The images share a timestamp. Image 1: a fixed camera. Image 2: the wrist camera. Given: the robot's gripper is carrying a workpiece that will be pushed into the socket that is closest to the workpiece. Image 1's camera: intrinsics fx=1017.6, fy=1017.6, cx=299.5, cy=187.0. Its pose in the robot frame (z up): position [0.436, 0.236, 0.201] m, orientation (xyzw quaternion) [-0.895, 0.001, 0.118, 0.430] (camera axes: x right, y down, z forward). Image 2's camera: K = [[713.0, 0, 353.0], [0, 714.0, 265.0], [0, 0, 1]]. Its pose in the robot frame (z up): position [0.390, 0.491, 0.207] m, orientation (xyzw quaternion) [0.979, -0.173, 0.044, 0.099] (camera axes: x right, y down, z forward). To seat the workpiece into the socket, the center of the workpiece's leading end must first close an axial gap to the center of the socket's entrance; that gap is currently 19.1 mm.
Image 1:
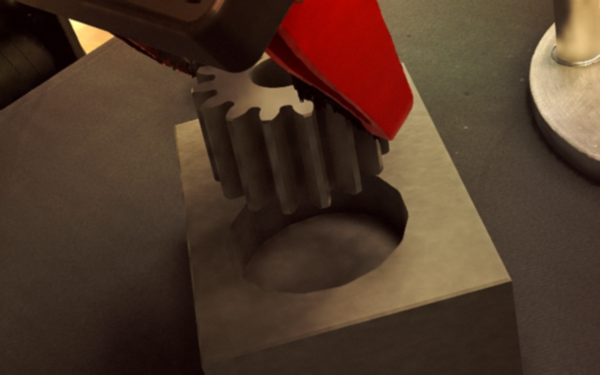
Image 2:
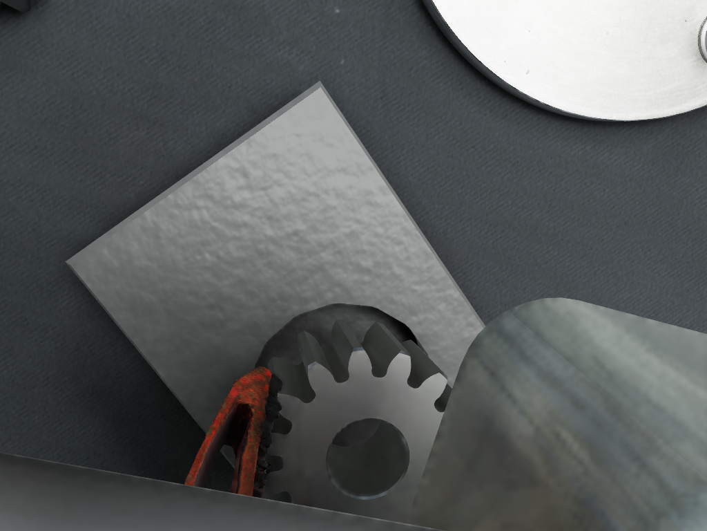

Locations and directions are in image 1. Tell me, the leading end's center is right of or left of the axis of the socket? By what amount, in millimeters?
0.9 mm right
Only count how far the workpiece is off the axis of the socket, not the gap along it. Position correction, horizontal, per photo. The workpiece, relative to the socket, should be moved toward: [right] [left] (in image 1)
Left
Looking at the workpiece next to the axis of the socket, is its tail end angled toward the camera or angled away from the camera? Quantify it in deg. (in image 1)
1 degree away
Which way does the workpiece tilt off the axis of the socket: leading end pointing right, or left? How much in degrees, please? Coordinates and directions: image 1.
3 degrees left
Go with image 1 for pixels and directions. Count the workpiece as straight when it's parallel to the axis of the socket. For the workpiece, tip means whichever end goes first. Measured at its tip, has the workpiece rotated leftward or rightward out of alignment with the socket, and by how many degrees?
Leftward, 3°
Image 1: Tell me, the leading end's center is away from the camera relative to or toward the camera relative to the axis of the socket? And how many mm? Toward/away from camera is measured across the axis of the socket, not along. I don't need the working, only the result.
2.9 mm away
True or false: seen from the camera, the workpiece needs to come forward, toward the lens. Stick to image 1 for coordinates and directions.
True
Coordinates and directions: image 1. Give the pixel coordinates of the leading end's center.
(301, 159)
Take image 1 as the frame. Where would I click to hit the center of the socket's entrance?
(315, 227)
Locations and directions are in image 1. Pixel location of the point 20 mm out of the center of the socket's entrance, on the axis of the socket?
(298, 164)
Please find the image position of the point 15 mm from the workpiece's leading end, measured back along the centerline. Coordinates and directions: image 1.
(290, 107)
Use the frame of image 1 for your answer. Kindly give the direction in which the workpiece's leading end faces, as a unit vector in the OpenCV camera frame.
[0.16, 0.79, 0.59]
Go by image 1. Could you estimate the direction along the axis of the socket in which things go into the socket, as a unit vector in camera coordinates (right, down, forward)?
[0.21, 0.77, 0.60]
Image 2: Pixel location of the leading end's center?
(348, 413)
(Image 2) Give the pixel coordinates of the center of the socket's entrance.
(343, 394)
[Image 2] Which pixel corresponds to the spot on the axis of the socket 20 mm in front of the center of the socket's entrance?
(352, 426)
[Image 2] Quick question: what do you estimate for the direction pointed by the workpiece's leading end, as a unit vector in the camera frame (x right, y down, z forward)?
[-0.15, -0.14, 0.98]
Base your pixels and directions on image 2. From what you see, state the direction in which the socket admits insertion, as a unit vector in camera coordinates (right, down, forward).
[-0.12, -0.18, 0.98]
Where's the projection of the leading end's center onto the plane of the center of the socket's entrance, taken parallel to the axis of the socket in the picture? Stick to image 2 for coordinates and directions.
(339, 383)
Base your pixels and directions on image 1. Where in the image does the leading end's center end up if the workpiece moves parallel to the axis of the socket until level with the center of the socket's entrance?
(317, 219)
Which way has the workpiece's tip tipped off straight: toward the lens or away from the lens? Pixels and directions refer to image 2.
Away from the lens, by 2°.
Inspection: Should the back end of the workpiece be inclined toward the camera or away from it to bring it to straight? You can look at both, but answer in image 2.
The back end should be inclined 2° away from the camera.
